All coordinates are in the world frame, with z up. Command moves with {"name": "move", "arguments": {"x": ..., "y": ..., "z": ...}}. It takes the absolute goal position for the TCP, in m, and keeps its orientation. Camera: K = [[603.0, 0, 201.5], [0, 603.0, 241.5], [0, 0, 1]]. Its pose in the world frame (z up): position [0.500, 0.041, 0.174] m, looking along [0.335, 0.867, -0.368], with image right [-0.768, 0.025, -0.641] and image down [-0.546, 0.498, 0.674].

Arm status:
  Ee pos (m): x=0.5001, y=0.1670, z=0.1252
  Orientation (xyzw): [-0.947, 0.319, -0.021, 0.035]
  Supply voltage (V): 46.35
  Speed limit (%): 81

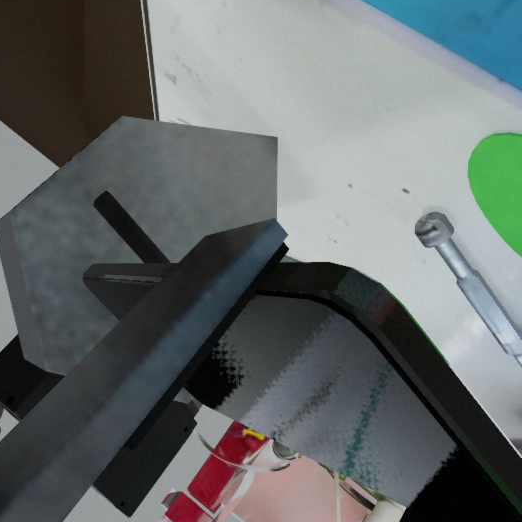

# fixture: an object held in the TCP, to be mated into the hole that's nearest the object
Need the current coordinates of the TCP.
x=0.5001, y=0.1670, z=0.1252

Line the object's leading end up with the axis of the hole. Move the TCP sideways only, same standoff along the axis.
{"name": "move", "arguments": {"x": 0.5108, "y": 0.1591, "z": 0.0939}}
